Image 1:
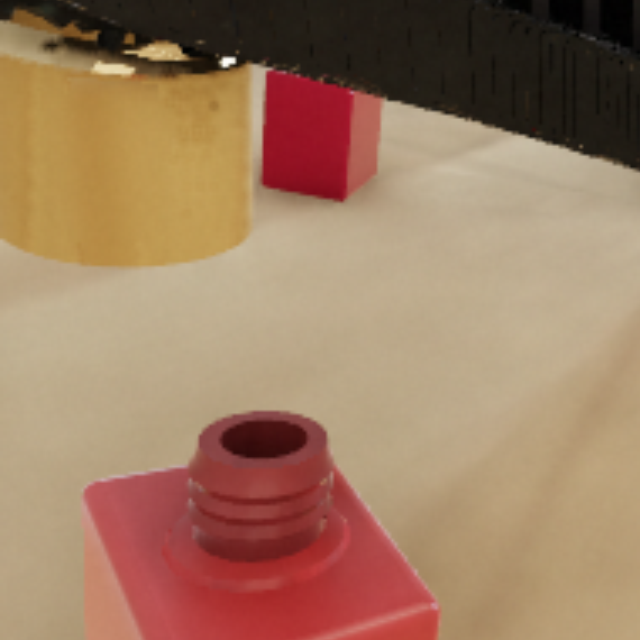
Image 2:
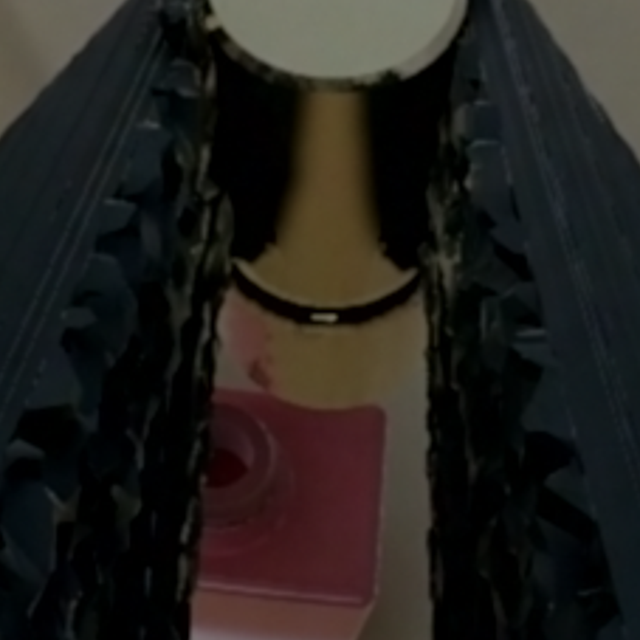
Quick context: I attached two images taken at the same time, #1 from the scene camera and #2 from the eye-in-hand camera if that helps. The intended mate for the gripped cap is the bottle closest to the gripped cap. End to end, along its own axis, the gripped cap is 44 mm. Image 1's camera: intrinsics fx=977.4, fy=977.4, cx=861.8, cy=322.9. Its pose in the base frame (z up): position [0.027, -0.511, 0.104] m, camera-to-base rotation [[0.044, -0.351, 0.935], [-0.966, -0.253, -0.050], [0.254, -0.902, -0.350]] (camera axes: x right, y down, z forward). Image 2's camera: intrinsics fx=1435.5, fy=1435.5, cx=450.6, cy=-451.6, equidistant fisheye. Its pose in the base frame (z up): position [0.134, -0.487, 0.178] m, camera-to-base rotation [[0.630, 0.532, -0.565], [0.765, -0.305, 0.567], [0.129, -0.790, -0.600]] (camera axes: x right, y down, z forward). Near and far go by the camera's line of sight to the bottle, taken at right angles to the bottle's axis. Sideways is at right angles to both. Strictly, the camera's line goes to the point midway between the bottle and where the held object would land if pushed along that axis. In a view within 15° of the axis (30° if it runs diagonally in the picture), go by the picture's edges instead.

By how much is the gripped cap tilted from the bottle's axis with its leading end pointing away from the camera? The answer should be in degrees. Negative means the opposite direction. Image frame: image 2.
-3.4
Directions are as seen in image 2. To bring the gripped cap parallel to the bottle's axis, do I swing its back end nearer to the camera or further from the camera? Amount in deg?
nearer, 3.4 degrees
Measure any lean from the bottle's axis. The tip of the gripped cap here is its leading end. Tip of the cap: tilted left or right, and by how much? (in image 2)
Right by 3.5°
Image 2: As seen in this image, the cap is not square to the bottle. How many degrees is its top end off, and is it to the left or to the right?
3.5 degrees, to the left
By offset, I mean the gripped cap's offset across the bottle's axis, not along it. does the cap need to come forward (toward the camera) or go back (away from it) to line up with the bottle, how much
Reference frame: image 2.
forward, 8 mm
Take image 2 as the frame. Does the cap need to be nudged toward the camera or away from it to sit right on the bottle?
Toward it
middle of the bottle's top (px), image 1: (265, 438)
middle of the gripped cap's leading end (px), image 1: (130, 219)
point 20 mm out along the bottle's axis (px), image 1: (275, 229)
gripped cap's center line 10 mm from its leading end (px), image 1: (122, 102)
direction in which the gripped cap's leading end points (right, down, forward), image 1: [-0.26, 0.87, 0.43]
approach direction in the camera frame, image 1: [-0.25, 0.90, 0.35]
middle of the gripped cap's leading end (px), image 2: (328, 312)
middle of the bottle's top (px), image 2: (213, 453)
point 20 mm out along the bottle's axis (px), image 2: (211, 382)
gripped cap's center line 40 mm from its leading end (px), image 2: (331, 15)
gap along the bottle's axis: 18 mm
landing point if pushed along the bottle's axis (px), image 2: (317, 383)
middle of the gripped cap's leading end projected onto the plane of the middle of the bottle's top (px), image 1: (132, 408)
